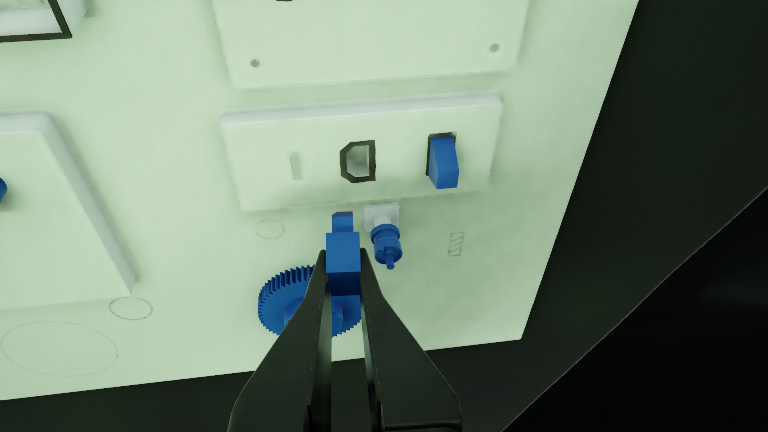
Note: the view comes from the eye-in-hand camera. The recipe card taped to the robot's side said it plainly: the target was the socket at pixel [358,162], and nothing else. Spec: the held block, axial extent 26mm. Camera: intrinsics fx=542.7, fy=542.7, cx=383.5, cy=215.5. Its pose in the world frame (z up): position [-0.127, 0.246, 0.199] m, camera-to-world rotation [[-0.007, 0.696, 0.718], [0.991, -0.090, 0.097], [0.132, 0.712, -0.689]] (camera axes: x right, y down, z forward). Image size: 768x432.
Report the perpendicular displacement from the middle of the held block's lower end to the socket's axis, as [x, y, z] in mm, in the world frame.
[0.4, 9.7, 0.0]
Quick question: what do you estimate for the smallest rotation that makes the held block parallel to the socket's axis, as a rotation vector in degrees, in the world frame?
[-4, -13, 0]
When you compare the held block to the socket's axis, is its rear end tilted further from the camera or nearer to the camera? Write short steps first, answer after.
If it were straight, the held block would be seen about 47° from end-on
It's seen about 59° from end-on
Its rear end leans 59 - 47 = 12° further from the camera, so its leading end points nearer to the camera
Answer: further
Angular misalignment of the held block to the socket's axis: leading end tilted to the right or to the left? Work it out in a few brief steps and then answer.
Leading end at (342, 222)
20 mm back along its center line: (343, 268)
If it were straight, that would be at (346, 262)
The difference has a component of 4.2 px to the left
At about 2.7 px/mm, that's 4.2 / 2.7 = 1.6 mm
Its rear end leans asin(1.6 / 20) = 5° that way, so its leading end points to the right
Answer: right
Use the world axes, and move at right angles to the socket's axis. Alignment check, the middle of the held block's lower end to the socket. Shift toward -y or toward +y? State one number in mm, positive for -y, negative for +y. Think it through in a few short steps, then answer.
Move to the right ≈ 9.6 mm, along [-0.06, 1.00, 0.00]
Move further from the camera ≈ 0.9 mm, along [1.00, 0.06, 0.00]
y: 9.6 × 1.0 + 0.9 × 0.06 = 9.7 mm
Answer: -9.7
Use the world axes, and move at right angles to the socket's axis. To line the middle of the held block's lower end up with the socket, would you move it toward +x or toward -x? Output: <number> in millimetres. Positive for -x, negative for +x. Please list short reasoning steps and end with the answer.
Move to the right ≈ 9.6 mm, along [-0.06, 1.00, 0.00]
Move further from the camera ≈ 0.9 mm, along [1.00, 0.06, 0.00]
x: 9.6 × -0.06 + 0.9 × 1.0 = 0.3 mm
Answer: -0.3
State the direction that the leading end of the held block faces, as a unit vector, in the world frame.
[-0.22, 0.06, -0.97]
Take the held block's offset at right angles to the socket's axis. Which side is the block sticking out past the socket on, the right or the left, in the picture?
left
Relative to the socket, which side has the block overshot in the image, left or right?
Left
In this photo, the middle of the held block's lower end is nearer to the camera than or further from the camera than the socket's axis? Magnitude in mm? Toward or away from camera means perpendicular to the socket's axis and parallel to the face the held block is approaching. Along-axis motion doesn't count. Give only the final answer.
0.9 mm nearer
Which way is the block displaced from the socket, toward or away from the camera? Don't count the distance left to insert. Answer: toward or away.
toward
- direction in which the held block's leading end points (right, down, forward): [-0.06, -0.85, 0.52]
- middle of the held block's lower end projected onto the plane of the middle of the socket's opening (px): (336, 163)
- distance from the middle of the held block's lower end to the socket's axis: 9.7 mm
